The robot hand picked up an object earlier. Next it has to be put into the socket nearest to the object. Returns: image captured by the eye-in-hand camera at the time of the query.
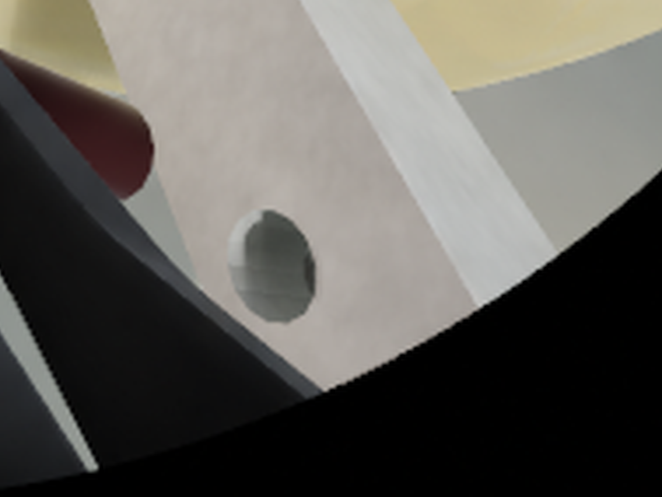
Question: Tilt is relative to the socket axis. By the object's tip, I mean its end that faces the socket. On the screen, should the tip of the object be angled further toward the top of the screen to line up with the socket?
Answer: Yes

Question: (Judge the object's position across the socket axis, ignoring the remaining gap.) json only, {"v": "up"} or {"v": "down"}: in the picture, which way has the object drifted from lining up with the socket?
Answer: {"v": "up"}

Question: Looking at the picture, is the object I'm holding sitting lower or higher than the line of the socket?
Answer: higher

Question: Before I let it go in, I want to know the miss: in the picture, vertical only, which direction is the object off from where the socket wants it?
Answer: Up

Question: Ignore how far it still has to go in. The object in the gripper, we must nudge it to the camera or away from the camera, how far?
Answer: Away from the camera, 3 mm.
